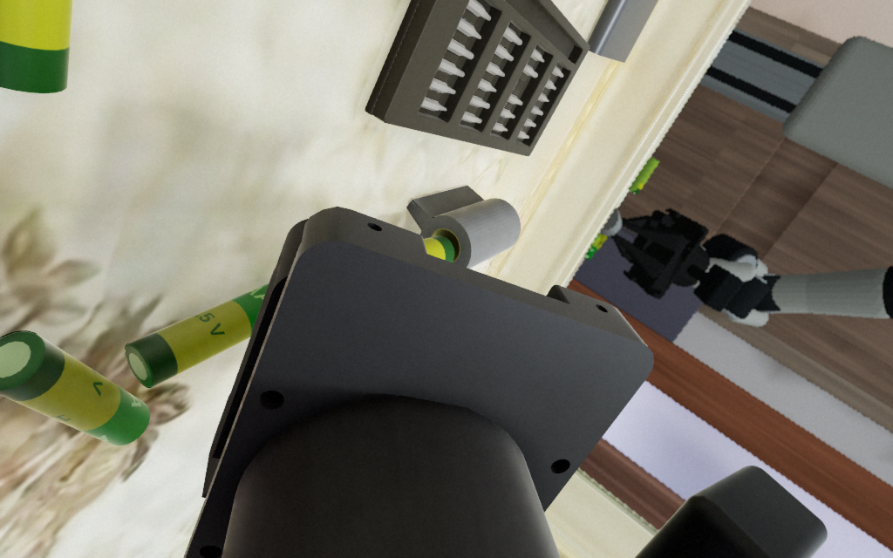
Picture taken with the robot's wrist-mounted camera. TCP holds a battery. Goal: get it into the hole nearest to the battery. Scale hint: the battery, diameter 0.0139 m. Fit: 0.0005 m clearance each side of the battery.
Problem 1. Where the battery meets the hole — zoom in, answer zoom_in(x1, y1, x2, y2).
zoom_in(400, 190, 500, 290)
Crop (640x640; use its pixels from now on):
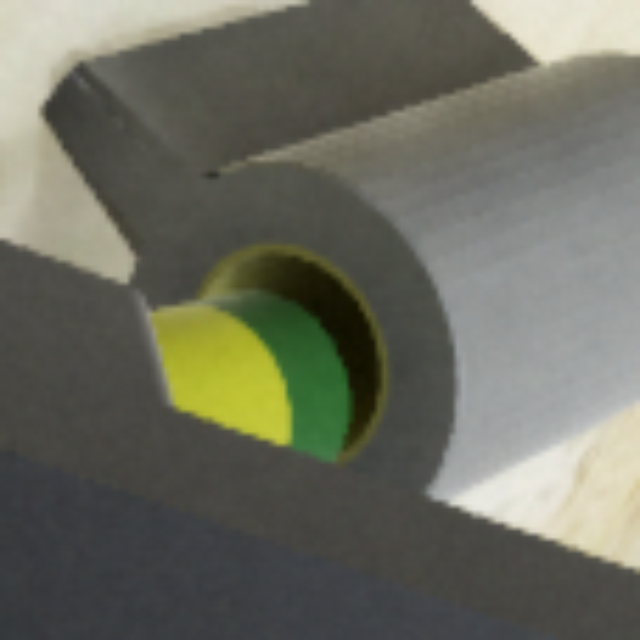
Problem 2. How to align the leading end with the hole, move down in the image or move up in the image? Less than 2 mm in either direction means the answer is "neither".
neither
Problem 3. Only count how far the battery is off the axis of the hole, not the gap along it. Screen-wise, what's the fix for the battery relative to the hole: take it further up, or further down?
Take it further up on the screen.
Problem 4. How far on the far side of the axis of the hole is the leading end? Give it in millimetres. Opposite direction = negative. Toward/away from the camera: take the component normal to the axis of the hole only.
-2
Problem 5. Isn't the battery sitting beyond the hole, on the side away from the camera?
No
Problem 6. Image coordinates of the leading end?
(262, 394)
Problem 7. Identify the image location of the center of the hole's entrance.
(285, 360)
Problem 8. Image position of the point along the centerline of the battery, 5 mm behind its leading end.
(219, 406)
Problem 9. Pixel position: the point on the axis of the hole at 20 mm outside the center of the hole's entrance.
(115, 431)
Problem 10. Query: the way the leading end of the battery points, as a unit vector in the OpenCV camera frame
[0.54, -0.19, 0.82]
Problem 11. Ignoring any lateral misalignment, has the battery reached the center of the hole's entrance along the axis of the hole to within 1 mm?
no
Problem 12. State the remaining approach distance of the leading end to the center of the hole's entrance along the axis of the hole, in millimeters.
6 mm
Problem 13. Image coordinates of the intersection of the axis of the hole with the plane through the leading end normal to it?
(233, 382)
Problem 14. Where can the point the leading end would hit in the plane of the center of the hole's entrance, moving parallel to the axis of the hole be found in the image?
(314, 372)
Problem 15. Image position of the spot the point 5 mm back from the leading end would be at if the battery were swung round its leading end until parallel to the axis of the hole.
(220, 412)
